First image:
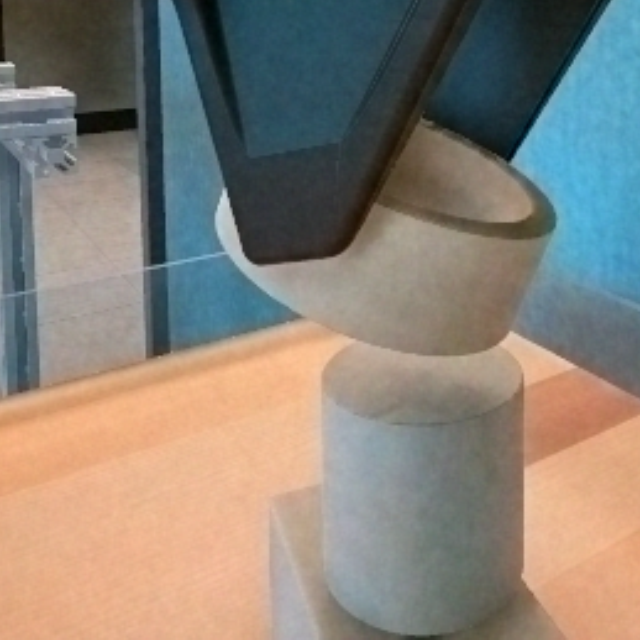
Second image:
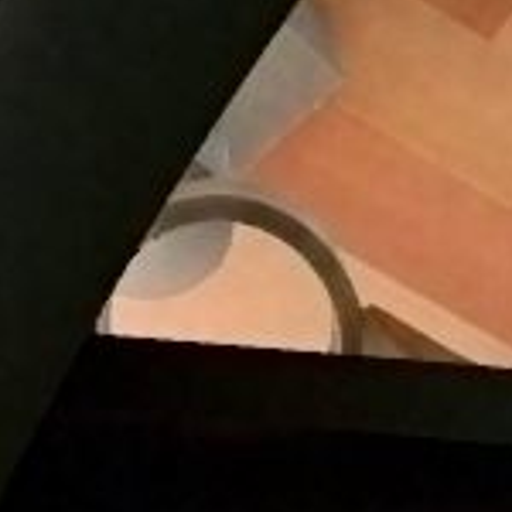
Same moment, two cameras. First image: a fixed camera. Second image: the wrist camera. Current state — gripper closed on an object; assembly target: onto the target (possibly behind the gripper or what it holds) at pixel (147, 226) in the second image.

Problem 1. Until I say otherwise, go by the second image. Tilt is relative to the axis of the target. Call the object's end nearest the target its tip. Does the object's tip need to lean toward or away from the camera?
It needs to lean toward the camera.
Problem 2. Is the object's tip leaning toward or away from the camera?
It's leaning away from the camera.
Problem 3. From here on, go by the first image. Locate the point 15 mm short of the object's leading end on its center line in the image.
(409, 154)
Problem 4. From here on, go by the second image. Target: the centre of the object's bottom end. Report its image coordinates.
(220, 316)
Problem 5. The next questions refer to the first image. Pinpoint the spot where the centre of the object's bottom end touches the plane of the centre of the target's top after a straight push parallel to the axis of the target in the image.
(369, 404)
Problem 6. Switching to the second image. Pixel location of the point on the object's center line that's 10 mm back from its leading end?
(219, 337)
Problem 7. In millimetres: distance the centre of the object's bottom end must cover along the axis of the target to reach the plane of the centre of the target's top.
19.4 mm
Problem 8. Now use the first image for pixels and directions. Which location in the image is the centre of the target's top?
(422, 369)
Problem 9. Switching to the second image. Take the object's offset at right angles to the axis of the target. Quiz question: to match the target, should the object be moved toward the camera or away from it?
Toward it
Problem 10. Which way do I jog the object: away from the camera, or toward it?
toward
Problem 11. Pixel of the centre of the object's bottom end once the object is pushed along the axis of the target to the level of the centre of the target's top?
(216, 240)
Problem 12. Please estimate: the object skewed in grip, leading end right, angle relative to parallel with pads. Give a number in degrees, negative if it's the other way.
0
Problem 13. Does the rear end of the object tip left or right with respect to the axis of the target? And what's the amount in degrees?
left, 3 degrees
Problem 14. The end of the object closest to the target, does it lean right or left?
It leans right.
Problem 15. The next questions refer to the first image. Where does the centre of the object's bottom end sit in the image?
(367, 259)
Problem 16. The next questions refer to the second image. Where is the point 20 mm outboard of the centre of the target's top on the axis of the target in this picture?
(144, 304)
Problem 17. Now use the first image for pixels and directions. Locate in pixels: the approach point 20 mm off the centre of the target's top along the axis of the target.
(421, 231)
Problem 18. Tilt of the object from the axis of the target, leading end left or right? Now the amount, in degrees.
left, 22 degrees
